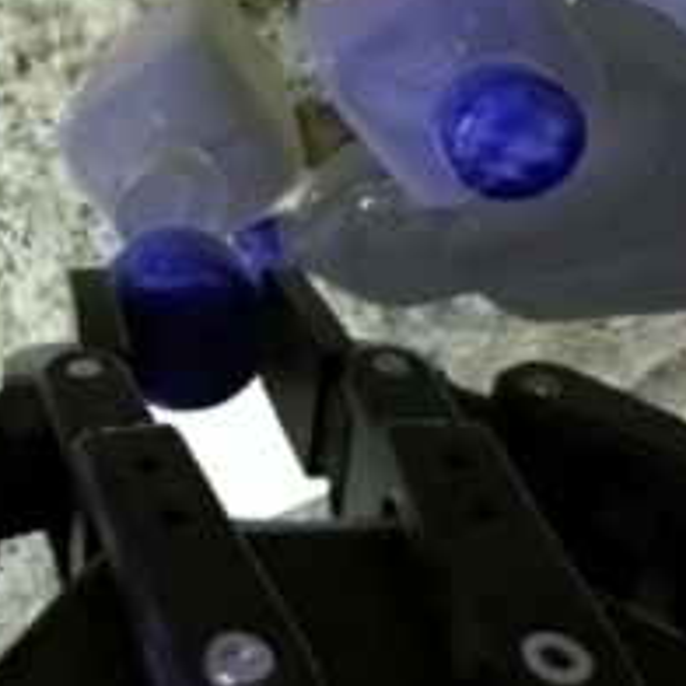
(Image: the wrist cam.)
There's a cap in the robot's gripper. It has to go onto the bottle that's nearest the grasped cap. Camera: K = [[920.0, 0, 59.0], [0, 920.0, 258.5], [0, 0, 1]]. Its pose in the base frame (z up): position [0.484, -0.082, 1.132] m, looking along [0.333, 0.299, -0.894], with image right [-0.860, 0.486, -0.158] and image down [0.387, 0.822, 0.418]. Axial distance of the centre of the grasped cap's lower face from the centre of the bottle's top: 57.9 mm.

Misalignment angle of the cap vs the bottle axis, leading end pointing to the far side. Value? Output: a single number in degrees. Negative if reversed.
3
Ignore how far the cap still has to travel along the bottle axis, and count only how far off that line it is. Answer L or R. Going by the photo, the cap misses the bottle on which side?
R
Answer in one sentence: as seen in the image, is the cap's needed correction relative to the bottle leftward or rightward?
Its needed correction is leftward.
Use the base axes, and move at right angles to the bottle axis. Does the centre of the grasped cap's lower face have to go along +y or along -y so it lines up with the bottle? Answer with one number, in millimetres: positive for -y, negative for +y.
-4
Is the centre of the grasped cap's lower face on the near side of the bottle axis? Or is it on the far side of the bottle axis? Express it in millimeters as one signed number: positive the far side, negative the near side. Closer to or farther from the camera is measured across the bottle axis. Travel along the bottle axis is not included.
-8
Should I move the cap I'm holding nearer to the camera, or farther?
I should move it farther.
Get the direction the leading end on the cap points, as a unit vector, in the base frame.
[0.18, -0.06, -0.98]
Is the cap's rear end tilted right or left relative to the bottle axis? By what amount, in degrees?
11° right
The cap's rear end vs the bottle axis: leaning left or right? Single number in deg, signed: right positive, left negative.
11
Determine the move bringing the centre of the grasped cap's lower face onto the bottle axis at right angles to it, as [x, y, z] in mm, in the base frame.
[7.5, 4.4, 0.0]
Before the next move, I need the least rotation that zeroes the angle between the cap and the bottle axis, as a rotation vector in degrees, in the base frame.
[3, 11, 0]
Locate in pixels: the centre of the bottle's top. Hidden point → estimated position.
(166, 220)
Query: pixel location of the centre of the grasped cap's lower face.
(175, 299)
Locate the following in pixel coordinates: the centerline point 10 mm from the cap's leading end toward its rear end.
(183, 323)
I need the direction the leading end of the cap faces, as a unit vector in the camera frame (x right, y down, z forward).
[-0.03, -0.39, 0.92]
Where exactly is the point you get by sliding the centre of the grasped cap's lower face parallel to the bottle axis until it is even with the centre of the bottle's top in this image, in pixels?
(185, 193)
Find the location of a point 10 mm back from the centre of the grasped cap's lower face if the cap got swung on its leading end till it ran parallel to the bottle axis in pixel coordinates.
(172, 324)
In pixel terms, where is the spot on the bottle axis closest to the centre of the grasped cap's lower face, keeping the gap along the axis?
(151, 331)
